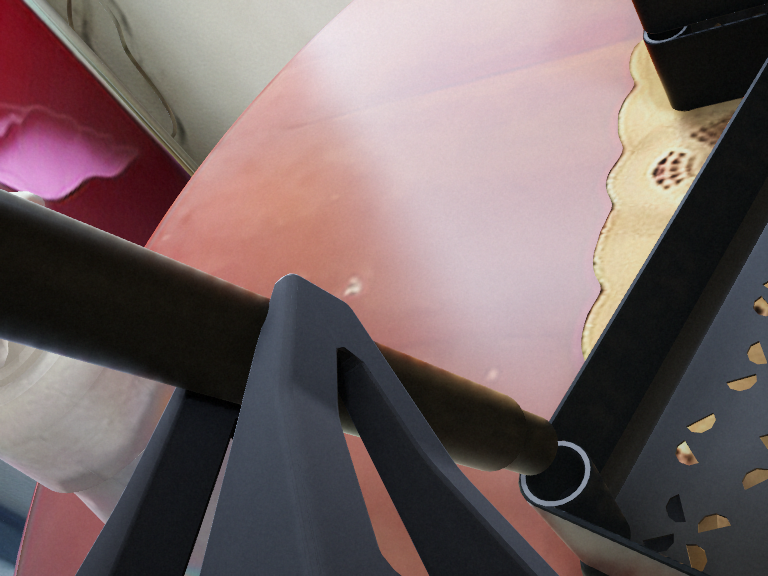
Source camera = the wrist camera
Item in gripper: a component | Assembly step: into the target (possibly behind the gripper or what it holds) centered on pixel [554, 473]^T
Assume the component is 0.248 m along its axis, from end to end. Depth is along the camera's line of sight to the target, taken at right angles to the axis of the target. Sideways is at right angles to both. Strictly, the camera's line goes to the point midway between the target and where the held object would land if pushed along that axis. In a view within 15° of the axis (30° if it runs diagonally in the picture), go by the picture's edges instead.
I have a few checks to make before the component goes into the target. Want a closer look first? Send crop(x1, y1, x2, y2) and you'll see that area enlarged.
crop(420, 290, 660, 530)
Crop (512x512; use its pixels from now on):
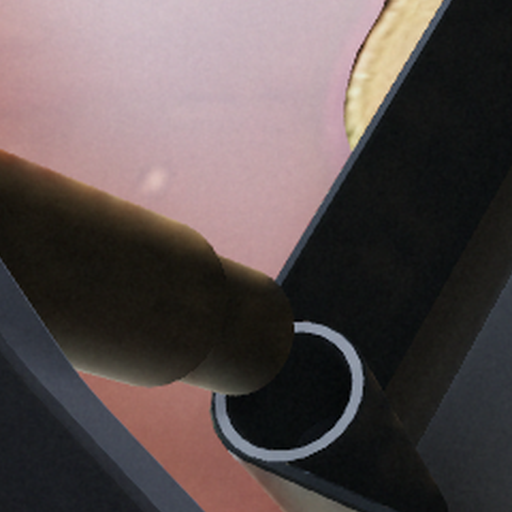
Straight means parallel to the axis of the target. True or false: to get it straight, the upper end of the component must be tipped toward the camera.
False
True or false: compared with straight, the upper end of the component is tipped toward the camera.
True
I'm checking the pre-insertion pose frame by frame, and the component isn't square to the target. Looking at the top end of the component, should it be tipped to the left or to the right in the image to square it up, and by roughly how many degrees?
To the right, about 17°
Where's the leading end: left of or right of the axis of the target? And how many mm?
left, 0.5 mm
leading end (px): (239, 331)
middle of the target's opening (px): (287, 390)
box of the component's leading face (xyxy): [183, 268, 296, 396]
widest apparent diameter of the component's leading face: 129 px
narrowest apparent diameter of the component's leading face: 112 px
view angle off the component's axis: 30 deg
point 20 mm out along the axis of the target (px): (220, 297)
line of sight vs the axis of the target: 35 deg
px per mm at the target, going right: 9.0
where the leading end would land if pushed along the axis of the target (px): (283, 392)
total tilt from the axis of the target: 21 deg
